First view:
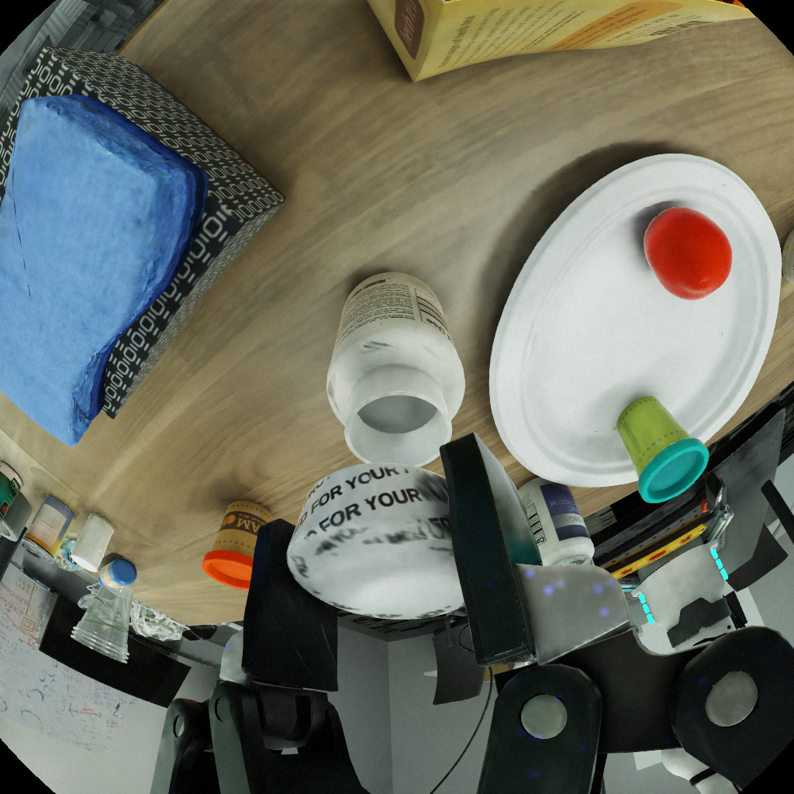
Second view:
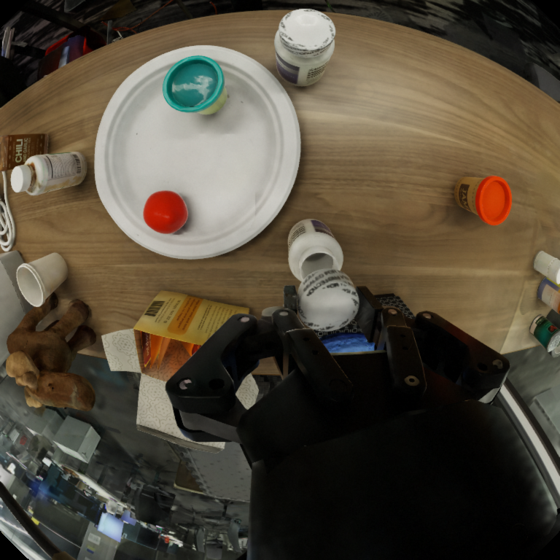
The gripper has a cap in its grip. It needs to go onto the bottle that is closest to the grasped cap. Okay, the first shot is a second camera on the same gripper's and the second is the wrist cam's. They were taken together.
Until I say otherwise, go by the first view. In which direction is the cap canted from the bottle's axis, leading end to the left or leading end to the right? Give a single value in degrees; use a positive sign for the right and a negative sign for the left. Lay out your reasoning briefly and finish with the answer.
Leading end at (392, 520)
10 mm back along its center line: (388, 557)
If it were straight, that would be at (393, 559)
The difference has a component of 4.4 px to the left
At about 4.91 px/mm, that's 4.4 / 4.91 = 0.9 mm
Its rear end leans asin(0.9 / 10) = 5° that way, so its leading end points to the right
=> +5

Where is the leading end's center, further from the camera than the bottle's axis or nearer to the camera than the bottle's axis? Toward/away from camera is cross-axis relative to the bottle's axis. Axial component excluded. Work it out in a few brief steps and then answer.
The first view: leading end at (392, 520), bottle at (398, 435)
The second view: leading end at (326, 292), bottle at (319, 270)
Let g be the gap along the axis, d the offset away from the first view's camera, and s the offset to the right in the first view
s ≈ -2.5 mm
In the first view it looks 19.0 mm out along the axis: 0.68 g + 0.73 d + 0.01 s = 19.0
In the second view it looks 15.2 mm out along the axis: 0.41 g - 0.56 d - 0.72 s = 15.2
Solving: g = 30.0 mm, d = -1.9 mm
=> nearer

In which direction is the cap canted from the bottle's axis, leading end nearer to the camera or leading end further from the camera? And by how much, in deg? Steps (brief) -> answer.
If it were straight, the cap would be seen about 56° from end-on
It's seen about 51° from end-on
Its rear end leans 56 - 51 = 5° nearer to the camera, so its leading end points further from the camera
=> 5 deg further

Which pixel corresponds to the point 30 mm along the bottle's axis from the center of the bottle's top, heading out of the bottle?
(403, 524)

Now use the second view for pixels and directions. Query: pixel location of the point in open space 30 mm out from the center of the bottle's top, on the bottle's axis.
(324, 288)

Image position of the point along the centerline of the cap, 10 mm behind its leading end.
(328, 301)

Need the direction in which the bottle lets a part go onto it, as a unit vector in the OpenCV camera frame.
[0.02, -0.43, 0.90]

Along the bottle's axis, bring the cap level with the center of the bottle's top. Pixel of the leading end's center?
(320, 273)

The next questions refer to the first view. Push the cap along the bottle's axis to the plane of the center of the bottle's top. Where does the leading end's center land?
(389, 430)

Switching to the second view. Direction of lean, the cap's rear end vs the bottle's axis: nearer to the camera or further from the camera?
further

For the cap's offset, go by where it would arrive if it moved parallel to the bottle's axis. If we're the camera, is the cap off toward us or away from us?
away from us
